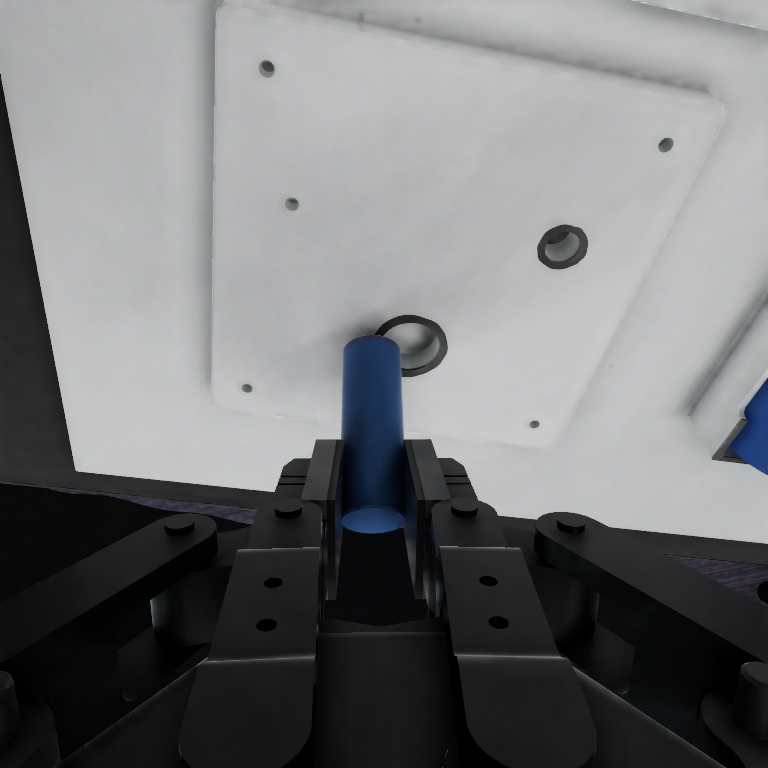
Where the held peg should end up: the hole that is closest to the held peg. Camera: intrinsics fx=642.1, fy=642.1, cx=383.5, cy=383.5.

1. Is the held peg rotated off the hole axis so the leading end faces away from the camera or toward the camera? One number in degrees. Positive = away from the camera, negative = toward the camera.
-14.9
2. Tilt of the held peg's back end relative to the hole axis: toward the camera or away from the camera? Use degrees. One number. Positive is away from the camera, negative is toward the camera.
+14.9
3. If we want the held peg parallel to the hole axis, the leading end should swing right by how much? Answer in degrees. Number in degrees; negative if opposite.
-0.4
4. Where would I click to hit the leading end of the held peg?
(371, 351)
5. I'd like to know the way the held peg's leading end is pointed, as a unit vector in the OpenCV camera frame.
[-0.02, -0.83, 0.56]
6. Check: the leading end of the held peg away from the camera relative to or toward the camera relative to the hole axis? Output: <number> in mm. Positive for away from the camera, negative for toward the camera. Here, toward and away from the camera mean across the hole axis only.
-2.2
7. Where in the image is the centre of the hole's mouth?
(409, 347)
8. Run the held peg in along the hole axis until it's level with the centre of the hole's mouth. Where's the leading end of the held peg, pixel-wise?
(371, 342)
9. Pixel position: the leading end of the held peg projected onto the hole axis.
(410, 356)
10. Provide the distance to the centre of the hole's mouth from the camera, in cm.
18.3 cm
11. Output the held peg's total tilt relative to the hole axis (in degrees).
14.9
